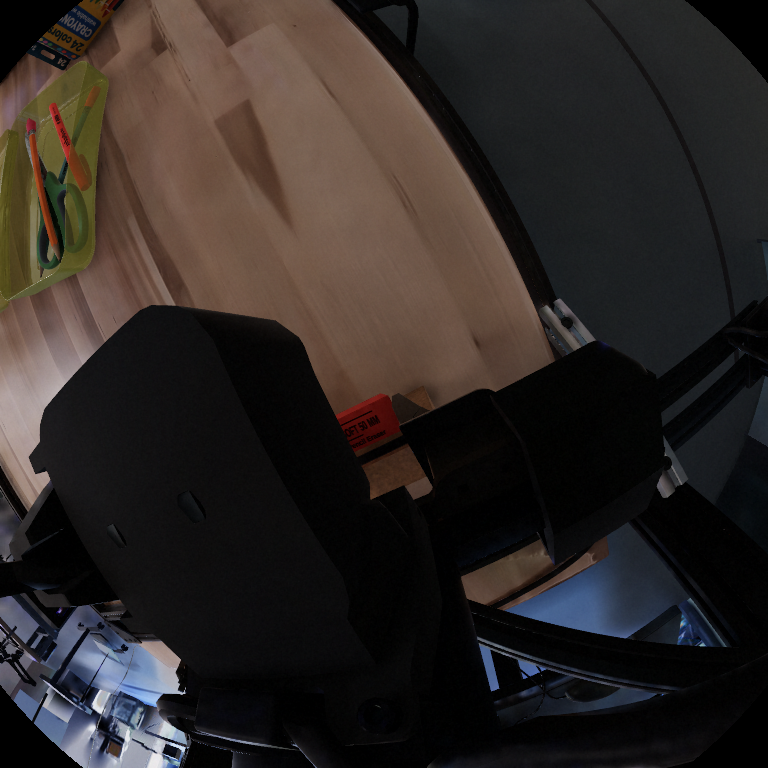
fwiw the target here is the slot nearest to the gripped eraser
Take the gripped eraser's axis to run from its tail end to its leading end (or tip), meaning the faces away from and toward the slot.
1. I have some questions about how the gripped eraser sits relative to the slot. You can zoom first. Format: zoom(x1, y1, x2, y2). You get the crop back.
zoom(300, 370, 460, 530)
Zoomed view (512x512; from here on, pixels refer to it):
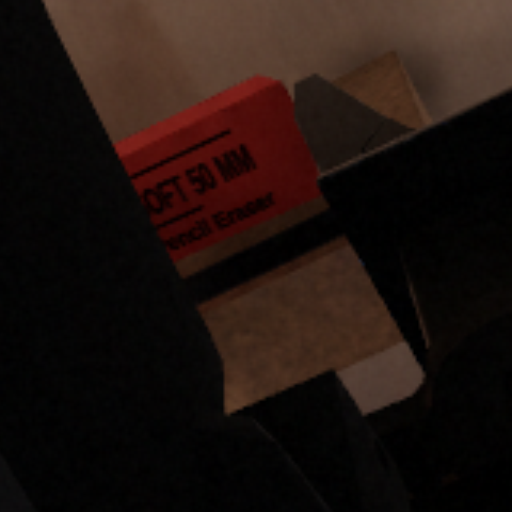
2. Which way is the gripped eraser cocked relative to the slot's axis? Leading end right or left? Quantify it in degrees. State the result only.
0.2 deg left
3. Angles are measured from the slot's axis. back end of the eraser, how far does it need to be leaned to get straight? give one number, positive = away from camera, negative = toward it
+5.2°
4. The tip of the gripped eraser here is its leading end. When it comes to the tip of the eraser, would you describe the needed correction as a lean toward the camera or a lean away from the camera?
Toward
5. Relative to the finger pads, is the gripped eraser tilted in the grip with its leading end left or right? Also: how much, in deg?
0.0 deg
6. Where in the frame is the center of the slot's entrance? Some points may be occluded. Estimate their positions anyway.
[235, 270]
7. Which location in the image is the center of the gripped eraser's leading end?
[214, 233]
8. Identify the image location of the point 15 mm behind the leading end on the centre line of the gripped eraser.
[168, 160]
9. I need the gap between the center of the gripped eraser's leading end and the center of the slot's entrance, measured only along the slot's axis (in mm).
7.4
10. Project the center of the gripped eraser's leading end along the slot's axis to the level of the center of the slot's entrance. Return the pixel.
[236, 269]
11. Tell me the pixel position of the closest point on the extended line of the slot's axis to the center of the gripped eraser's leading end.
[212, 234]
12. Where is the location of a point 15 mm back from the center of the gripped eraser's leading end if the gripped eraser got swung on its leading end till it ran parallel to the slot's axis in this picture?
[166, 157]
